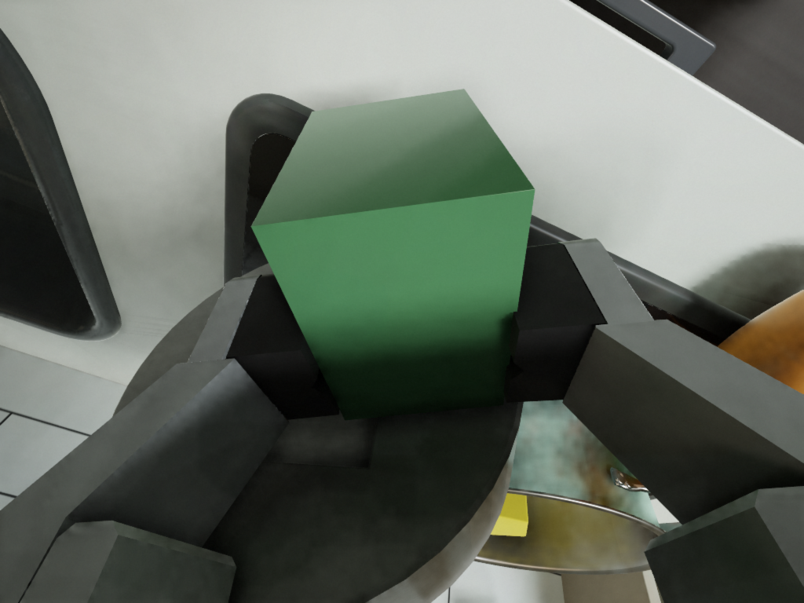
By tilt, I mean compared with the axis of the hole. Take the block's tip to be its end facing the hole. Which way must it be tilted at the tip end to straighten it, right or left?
right

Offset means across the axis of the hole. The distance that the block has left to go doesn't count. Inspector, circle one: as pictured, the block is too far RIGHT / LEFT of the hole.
Right

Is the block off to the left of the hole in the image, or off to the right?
It's off to the right.

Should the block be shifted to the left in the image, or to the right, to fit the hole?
It should be shifted to the left.

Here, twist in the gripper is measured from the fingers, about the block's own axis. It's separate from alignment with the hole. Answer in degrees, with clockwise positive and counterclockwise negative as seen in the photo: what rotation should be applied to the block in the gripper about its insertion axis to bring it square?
+2°

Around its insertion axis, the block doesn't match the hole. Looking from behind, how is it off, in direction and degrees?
Counter-clockwise by 9°

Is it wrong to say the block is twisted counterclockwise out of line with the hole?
No

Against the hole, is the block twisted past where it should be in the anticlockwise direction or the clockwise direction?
anticlockwise
